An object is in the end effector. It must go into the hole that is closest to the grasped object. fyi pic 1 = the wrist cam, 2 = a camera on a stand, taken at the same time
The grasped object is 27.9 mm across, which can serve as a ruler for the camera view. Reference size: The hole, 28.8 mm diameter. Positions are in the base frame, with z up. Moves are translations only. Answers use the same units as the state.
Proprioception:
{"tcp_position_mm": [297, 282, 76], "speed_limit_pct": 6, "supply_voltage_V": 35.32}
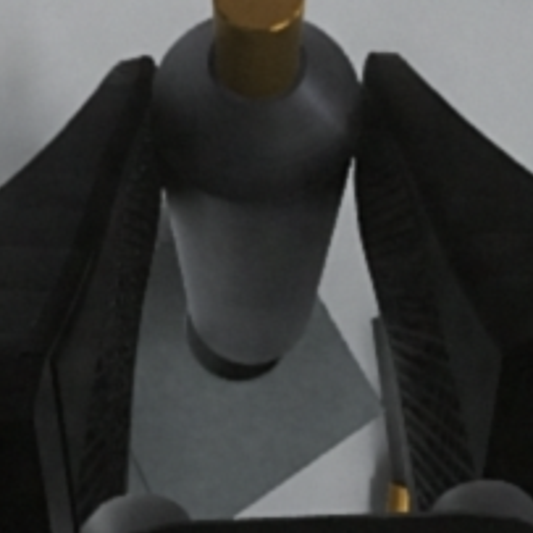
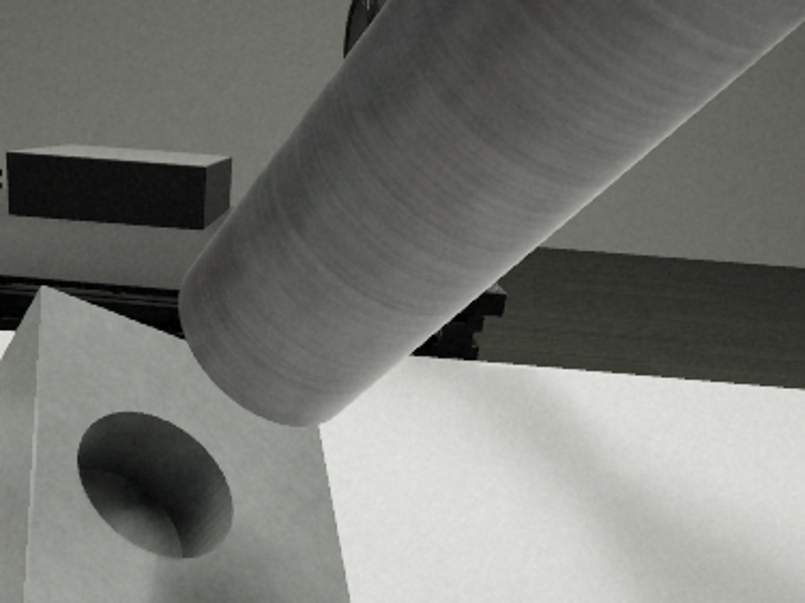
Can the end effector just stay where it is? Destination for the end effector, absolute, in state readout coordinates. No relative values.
[297, 282, 76]
